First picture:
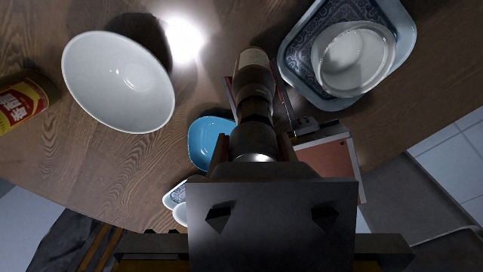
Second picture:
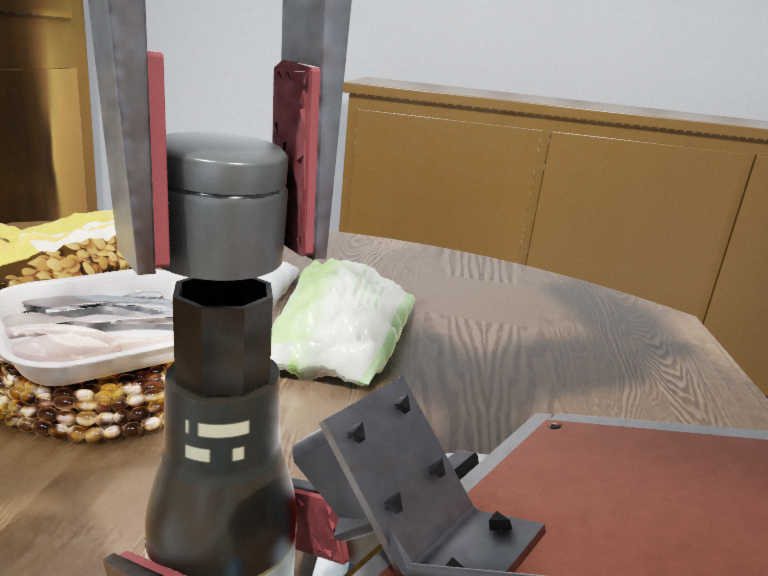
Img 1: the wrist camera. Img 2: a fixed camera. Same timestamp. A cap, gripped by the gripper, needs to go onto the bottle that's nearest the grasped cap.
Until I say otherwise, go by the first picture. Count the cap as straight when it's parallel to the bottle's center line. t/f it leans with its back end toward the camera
false

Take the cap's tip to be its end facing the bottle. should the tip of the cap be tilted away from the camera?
yes

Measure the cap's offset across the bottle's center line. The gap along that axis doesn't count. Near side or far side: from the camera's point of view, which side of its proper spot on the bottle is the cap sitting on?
Far side

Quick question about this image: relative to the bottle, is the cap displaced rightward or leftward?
It's displaced leftward.

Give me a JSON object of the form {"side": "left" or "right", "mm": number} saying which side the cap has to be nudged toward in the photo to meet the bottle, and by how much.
{"side": "right", "mm": 2.2}

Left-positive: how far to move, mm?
-2.2 mm
